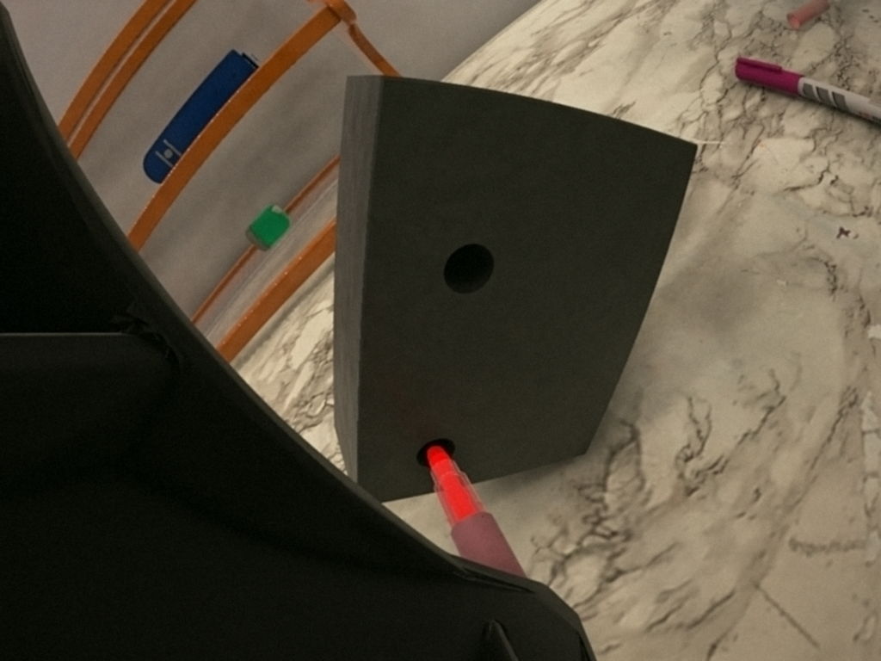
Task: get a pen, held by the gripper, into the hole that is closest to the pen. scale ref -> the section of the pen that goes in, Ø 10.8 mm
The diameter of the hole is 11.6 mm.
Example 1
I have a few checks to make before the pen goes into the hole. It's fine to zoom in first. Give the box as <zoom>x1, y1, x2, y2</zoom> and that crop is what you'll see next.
<zoom>320, 360, 540, 580</zoom>
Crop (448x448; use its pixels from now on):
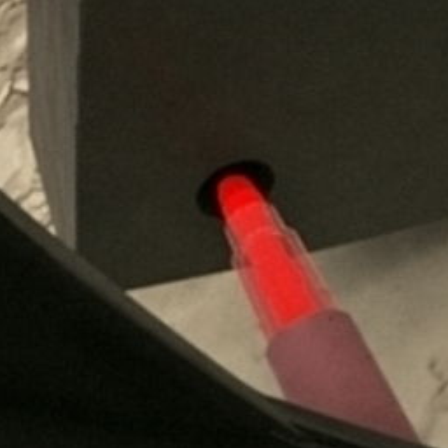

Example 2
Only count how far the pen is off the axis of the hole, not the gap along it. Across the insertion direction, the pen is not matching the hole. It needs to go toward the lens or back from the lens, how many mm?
Back from the lens, 6.3 mm.

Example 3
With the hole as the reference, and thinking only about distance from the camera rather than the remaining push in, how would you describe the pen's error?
Closer to the camera than the target

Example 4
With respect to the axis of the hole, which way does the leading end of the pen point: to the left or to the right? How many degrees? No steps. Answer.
0 degrees

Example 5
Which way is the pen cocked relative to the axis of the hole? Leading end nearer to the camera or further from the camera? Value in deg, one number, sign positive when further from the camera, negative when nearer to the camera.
0

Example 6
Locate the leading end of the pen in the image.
[230, 178]

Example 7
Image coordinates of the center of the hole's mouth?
[235, 189]

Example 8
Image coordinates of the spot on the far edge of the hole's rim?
[246, 211]

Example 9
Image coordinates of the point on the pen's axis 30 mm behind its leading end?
[323, 364]

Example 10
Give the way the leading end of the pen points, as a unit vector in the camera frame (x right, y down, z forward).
[-0.35, -0.52, 0.78]

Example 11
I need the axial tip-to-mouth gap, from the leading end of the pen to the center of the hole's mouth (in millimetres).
2.8 mm

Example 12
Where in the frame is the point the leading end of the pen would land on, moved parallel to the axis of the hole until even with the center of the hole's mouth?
[223, 163]

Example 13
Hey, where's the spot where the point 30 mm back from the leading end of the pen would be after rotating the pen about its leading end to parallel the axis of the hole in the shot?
[324, 365]
